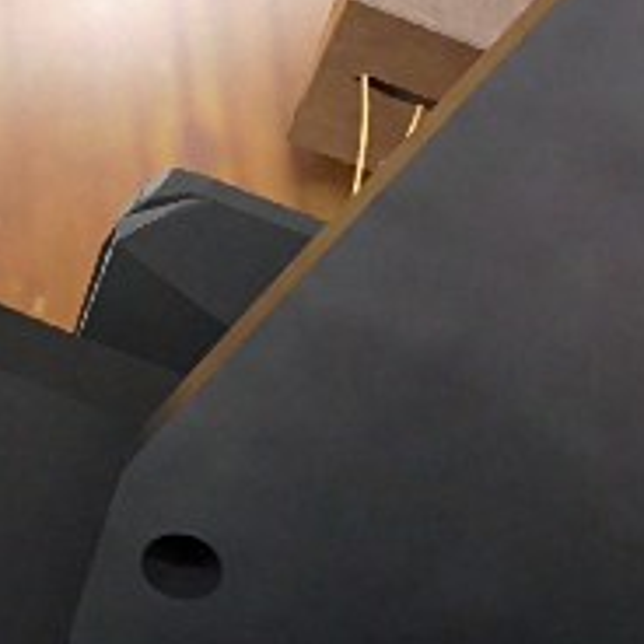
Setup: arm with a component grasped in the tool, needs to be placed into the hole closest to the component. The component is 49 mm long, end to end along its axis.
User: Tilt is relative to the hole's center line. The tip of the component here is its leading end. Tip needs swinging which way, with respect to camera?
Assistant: Toward the camera.
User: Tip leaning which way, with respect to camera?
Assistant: Away from the camera.
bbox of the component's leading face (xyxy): [365, 74, 485, 141]
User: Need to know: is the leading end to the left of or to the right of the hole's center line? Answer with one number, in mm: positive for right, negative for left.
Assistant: 0
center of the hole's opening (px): (427, 104)
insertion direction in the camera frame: [0.21, -0.83, 0.52]
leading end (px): (426, 109)
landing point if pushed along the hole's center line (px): (428, 103)
